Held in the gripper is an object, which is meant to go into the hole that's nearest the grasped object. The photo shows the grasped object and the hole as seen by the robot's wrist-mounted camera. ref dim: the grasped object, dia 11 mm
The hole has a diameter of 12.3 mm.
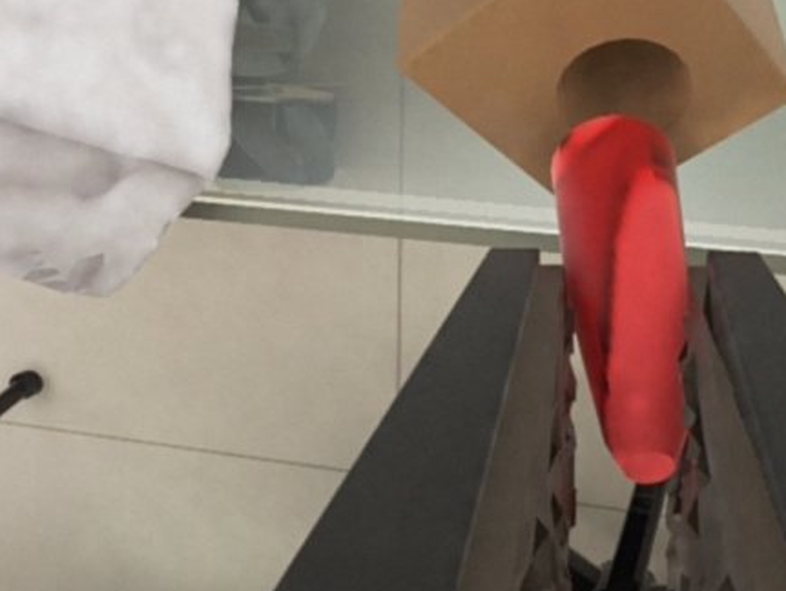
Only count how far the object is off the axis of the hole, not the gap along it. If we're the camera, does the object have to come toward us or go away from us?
toward us
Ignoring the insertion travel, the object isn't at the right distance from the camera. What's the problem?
It's too far from the camera.
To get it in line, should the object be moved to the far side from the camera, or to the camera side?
To the camera side, 3.0 mm.
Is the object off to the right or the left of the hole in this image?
The left
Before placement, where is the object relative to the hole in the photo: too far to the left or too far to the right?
It's too far to the left.
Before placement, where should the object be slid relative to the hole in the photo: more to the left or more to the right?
It should be slid more to the right.
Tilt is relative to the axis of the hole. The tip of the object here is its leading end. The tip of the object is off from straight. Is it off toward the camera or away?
away
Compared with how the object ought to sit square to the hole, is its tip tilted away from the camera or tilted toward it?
Away from the camera
